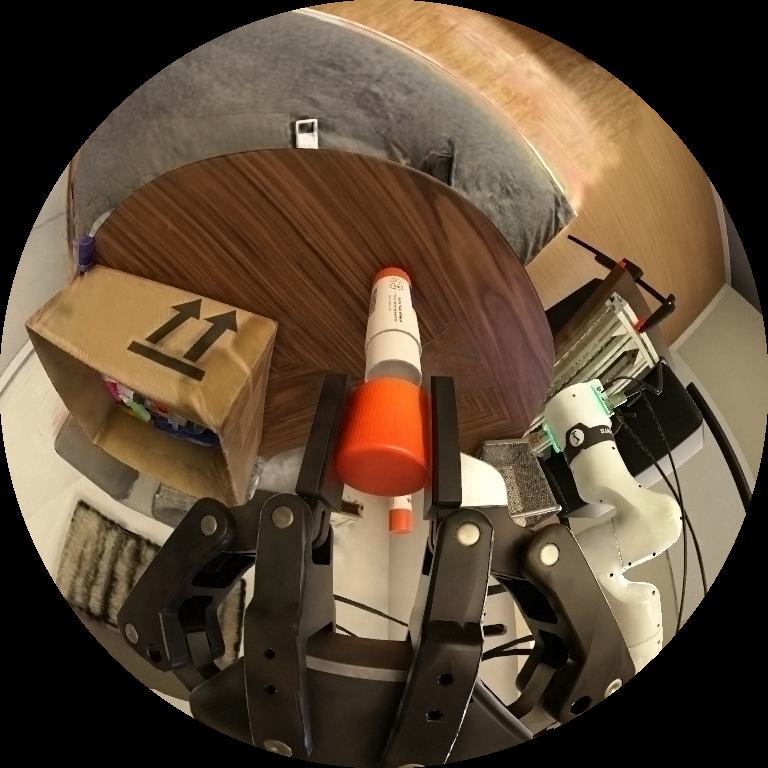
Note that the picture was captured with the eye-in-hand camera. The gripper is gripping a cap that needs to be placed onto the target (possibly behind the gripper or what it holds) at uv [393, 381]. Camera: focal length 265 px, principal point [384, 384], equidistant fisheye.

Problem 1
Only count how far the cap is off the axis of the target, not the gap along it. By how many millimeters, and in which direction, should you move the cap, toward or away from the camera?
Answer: 9.5 mm away from the camera
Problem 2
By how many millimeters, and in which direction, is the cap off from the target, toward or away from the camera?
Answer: 9.5 mm toward the camera
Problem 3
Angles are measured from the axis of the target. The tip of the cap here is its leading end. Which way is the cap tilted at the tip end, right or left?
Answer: Right
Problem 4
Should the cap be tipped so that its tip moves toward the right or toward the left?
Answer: Its tip should move toward the left.
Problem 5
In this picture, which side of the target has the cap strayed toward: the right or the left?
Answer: It has strayed toward the left.
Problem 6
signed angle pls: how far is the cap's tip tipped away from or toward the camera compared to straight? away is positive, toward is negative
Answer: +5°
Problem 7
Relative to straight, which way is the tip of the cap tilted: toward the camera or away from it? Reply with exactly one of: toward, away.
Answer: away
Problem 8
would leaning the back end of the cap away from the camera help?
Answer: yes
